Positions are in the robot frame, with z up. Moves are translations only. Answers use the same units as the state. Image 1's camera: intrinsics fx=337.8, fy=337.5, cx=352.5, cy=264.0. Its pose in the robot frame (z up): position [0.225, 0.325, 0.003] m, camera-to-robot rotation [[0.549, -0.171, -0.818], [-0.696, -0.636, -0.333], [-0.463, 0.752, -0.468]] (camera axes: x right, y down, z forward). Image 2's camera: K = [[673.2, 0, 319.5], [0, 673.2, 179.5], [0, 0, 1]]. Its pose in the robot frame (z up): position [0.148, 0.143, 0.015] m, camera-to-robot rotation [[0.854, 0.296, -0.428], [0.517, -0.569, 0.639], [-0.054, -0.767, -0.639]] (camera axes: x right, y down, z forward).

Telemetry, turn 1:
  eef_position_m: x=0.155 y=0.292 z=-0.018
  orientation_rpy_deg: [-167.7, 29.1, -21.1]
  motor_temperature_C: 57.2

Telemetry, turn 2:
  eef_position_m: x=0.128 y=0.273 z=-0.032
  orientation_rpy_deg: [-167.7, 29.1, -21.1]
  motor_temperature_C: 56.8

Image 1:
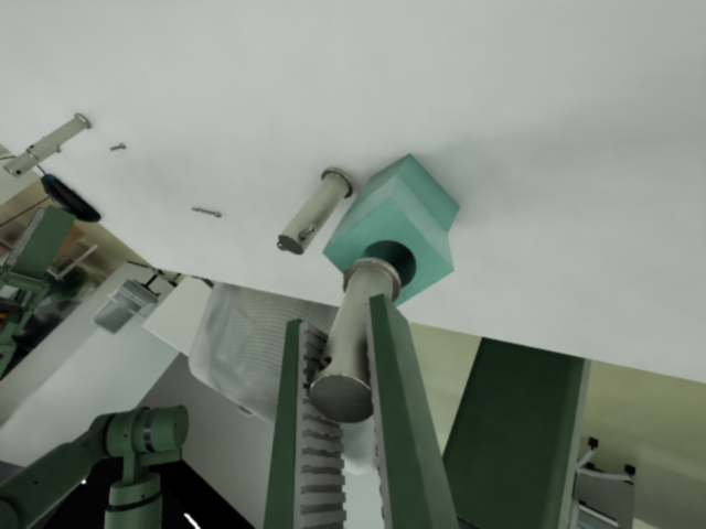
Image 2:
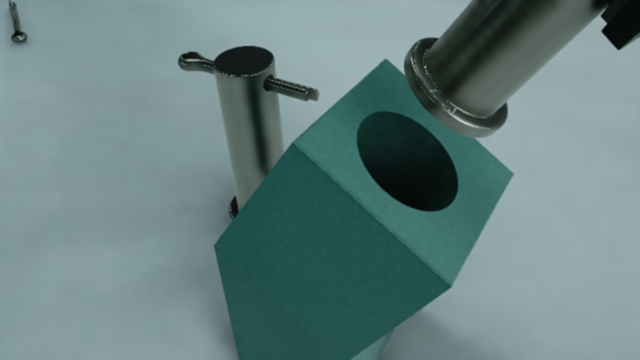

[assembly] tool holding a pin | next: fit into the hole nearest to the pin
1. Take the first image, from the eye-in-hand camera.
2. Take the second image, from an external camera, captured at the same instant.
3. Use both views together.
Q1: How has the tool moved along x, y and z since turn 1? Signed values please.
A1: x=-0.027 y=-0.019 z=-0.014
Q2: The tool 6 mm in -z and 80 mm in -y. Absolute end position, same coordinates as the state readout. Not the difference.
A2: x=0.128 y=0.193 z=-0.038
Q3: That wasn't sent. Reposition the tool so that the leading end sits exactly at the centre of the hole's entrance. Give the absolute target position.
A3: x=0.121 y=0.266 z=-0.049
